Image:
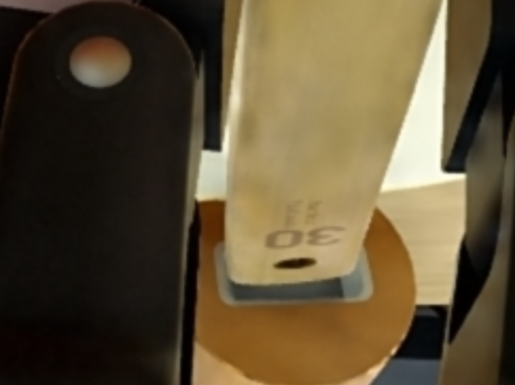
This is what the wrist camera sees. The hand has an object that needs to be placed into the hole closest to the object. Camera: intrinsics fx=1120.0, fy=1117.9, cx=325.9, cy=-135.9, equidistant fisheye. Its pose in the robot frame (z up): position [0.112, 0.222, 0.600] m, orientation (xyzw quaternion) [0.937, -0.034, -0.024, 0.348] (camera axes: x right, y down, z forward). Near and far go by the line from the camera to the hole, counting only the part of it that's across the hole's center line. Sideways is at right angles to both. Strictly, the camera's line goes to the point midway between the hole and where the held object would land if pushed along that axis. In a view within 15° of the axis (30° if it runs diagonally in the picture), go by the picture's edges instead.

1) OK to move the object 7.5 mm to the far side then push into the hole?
No. Swing the object's tail end 4.5° right and 14.9° to the far side, pivoting on its leading end. Then make that move, and guide it straight in.
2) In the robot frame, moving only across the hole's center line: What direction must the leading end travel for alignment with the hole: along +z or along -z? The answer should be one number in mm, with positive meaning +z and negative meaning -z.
-6.5
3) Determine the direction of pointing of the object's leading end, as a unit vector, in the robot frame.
[-0.16, -0.96, -0.21]
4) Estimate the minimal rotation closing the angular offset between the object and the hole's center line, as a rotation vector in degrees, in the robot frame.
[-12, 4, -10]
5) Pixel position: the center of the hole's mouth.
(294, 271)
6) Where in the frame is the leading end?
(289, 265)
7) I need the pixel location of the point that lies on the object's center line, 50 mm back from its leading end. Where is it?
(305, 175)
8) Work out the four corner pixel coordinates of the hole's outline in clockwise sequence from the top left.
(222, 244), (355, 242), (366, 297), (229, 301)
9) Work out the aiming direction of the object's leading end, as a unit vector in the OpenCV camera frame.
[-0.08, 0.60, 0.80]
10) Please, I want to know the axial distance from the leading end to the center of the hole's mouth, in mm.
13.8 mm
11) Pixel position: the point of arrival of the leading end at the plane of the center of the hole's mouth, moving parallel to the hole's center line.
(273, 296)
